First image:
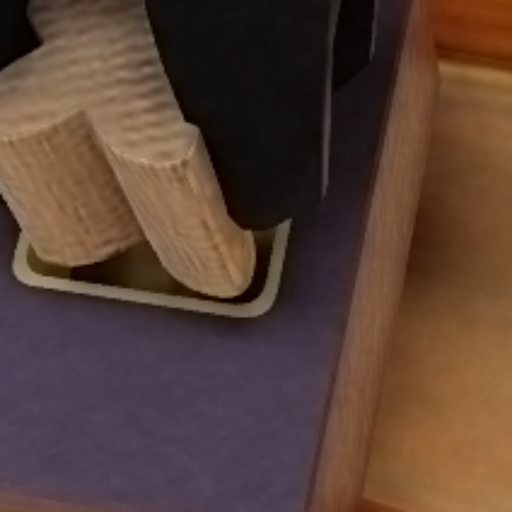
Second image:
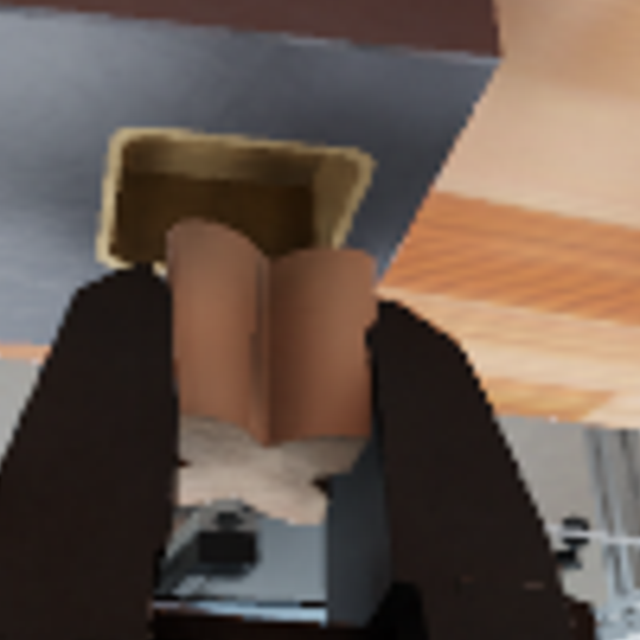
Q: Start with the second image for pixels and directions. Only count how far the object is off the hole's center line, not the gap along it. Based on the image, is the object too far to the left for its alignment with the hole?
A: No

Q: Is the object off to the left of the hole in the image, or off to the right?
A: It's off to the right.

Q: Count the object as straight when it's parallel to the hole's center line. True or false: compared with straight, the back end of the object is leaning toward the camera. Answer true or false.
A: true

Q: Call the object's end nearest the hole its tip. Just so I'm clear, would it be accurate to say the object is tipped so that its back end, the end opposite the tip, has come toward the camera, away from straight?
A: Yes

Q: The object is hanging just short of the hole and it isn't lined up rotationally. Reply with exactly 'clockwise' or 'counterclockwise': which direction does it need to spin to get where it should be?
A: counterclockwise

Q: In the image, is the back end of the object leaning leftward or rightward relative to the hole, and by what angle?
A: Leftward, 2°

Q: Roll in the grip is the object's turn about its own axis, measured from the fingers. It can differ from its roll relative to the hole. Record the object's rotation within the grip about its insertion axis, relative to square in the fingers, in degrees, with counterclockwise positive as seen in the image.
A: -3°

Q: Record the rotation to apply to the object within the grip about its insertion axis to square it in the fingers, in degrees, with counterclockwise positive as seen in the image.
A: +3°

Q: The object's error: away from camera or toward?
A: Away from the camera.

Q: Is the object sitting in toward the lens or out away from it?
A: out

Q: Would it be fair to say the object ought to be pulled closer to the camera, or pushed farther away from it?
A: pulled
